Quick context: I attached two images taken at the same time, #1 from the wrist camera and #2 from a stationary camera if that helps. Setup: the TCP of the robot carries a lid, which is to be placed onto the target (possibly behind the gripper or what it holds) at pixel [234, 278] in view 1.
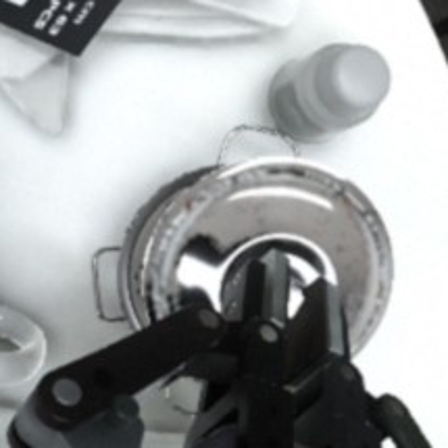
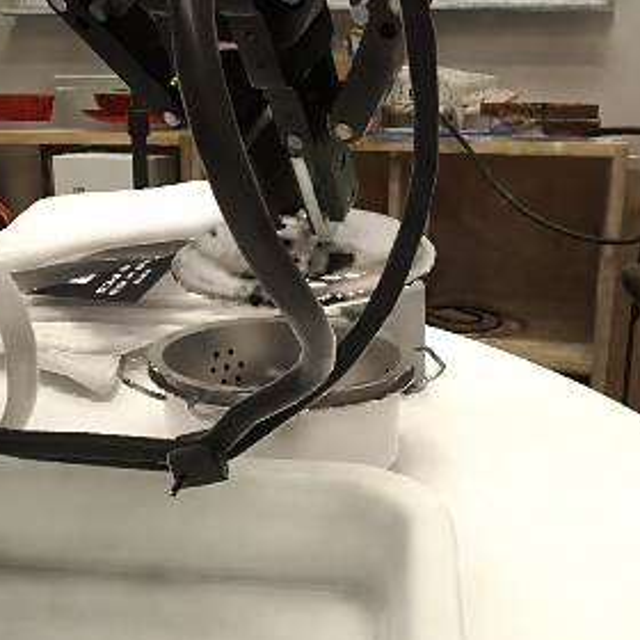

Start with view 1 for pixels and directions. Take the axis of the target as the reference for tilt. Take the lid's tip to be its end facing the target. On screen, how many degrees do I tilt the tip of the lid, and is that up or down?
10°, down

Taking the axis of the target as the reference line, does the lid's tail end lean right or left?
Left

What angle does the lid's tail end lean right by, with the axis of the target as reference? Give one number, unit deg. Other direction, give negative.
-4

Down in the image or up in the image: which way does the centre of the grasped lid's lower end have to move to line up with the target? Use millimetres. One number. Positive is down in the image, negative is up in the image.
3.2
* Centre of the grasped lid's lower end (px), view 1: [272, 283]
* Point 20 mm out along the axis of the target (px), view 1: [244, 286]
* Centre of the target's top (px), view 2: [282, 349]
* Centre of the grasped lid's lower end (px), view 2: [303, 257]
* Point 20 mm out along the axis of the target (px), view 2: [282, 297]
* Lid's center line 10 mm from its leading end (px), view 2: [302, 232]
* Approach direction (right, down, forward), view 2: [-0.02, 0.96, 0.27]
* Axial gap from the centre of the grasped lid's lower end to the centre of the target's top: 34.4 mm
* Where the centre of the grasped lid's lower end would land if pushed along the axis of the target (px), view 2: [302, 346]
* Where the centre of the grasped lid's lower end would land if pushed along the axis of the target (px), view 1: [251, 270]
